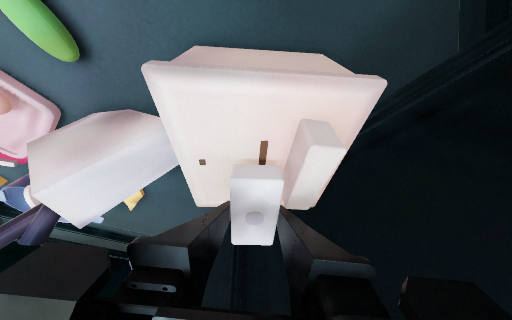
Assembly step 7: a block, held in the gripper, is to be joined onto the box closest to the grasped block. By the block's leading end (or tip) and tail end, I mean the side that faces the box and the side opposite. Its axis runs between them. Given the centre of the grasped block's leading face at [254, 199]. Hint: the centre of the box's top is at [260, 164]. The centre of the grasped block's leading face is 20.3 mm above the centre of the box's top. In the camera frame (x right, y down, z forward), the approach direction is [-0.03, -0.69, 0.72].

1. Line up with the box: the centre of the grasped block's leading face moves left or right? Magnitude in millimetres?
right, 8 mm
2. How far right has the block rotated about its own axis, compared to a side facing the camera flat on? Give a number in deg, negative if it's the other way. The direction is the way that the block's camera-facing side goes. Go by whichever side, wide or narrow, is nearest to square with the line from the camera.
4
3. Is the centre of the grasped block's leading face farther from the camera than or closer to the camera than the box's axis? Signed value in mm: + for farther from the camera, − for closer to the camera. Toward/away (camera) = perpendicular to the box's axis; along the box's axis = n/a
26
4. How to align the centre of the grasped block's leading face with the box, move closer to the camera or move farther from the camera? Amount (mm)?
closer, 26 mm
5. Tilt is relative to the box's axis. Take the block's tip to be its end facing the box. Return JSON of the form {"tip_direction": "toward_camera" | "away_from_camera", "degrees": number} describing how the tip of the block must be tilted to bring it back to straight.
{"tip_direction": "toward_camera", "degrees": 13}
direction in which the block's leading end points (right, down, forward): [-0.03, -0.50, 0.86]
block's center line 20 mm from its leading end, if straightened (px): [254, 219]
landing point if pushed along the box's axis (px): [253, 182]
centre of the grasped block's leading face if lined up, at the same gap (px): [262, 181]
